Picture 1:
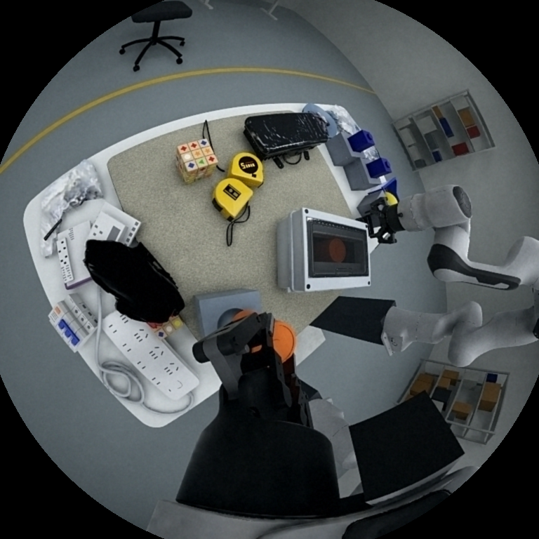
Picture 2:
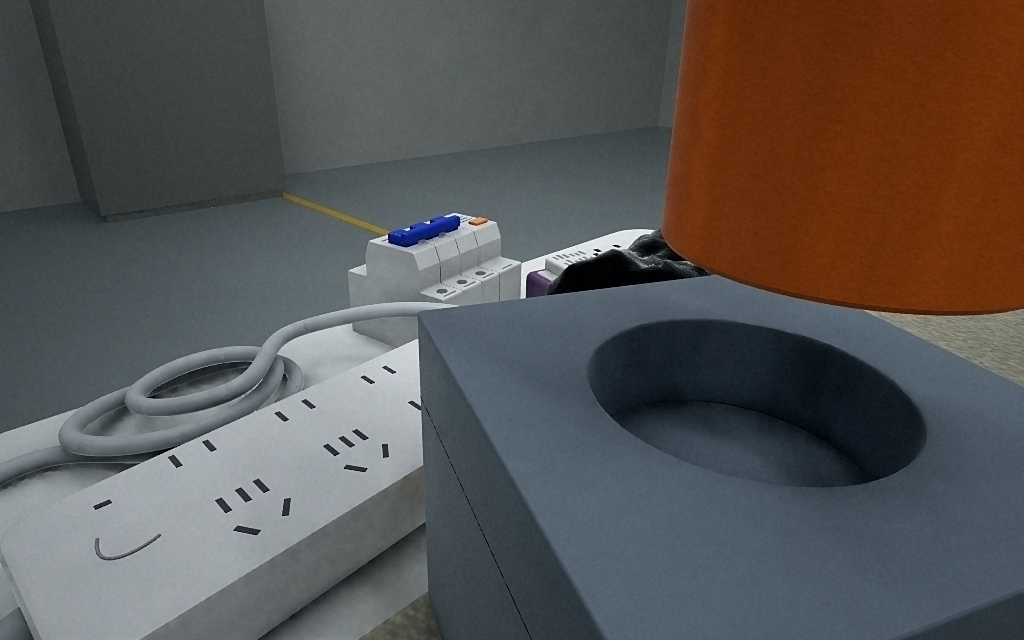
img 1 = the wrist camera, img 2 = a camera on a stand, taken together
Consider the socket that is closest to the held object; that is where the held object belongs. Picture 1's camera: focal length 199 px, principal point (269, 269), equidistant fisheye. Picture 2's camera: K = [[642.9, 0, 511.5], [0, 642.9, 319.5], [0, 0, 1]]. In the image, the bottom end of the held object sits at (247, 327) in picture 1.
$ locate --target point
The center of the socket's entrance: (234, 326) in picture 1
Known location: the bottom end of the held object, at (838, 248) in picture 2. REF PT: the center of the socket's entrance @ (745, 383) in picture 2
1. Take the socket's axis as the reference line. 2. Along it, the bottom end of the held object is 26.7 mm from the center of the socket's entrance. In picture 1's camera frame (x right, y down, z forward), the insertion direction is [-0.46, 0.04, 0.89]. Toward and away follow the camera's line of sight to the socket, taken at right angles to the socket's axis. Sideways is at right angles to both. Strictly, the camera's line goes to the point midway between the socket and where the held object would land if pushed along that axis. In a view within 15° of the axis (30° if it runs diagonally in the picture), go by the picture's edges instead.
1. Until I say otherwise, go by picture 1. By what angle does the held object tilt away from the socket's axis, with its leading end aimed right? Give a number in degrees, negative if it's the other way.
1.1
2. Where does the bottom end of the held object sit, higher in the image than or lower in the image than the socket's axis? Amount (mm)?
3.4 mm higher
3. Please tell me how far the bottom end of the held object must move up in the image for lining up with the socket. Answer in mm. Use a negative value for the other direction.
-3.4
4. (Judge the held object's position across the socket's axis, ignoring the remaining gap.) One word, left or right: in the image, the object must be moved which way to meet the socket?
left
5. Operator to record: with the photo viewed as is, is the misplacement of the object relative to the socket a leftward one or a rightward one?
Rightward
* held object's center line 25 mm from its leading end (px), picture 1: (254, 331)
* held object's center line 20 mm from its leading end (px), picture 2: (873, 96)
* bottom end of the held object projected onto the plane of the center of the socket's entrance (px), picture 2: (797, 411)
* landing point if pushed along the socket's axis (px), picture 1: (240, 323)
